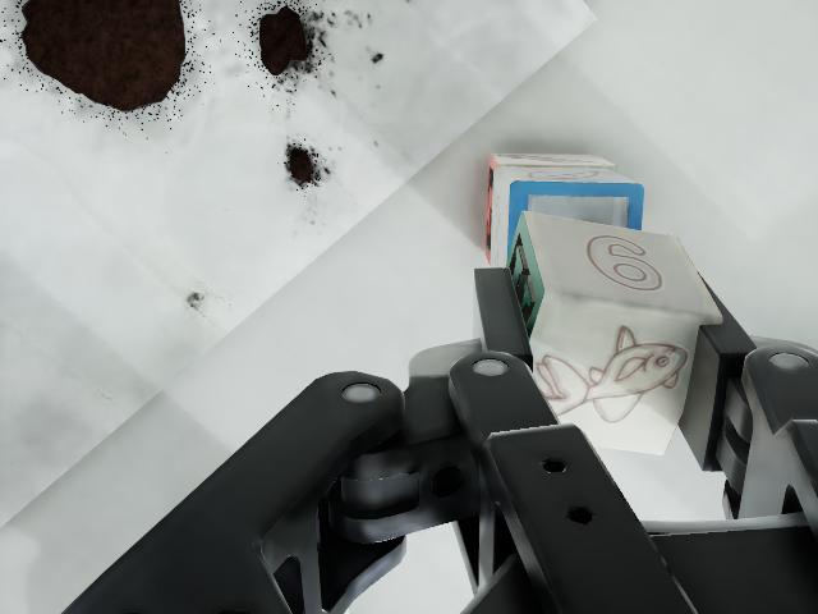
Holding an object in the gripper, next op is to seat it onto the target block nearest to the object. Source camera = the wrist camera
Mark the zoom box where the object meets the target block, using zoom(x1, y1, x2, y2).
zoom(410, 110, 740, 440)
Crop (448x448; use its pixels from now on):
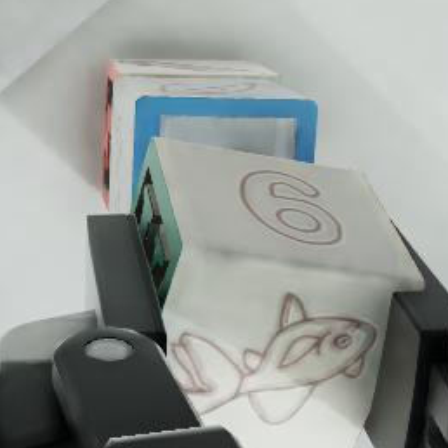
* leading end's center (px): (226, 242)
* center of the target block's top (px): (222, 187)
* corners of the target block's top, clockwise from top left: (135, 95), (321, 99), (305, 274), (126, 271)
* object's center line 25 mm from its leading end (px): (261, 344)
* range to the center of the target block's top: 20.4 cm
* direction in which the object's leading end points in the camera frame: [-0.02, -0.53, 0.85]
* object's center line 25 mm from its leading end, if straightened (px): (265, 291)
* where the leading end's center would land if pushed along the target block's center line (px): (195, 203)
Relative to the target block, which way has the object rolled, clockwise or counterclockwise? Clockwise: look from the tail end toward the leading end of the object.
clockwise
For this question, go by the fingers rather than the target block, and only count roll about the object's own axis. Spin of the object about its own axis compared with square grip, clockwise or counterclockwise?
clockwise
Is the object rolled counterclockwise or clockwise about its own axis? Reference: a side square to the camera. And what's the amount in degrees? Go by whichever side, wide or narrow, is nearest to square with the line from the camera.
clockwise, 32°
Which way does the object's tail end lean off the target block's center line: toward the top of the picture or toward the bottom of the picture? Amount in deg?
down, 17°
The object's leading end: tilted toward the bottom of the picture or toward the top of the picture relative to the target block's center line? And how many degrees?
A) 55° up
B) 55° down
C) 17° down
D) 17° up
D
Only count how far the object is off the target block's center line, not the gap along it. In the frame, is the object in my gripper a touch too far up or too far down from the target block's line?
down
